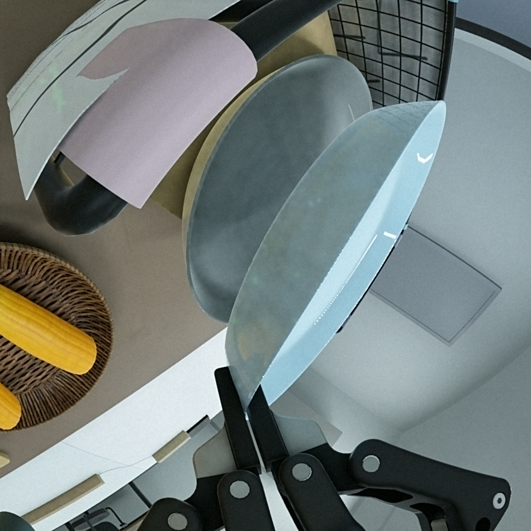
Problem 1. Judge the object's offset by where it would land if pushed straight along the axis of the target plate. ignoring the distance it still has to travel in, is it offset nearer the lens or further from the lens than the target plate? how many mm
nearer the lens, 14.2 mm

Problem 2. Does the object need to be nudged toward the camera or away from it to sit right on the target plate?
Away from it

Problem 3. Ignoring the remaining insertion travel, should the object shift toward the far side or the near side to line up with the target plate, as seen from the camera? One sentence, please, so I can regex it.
It should shift toward the far side.

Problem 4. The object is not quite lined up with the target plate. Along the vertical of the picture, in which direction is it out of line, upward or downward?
Downward

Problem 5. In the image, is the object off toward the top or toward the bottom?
Bottom

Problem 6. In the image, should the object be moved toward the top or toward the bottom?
Top
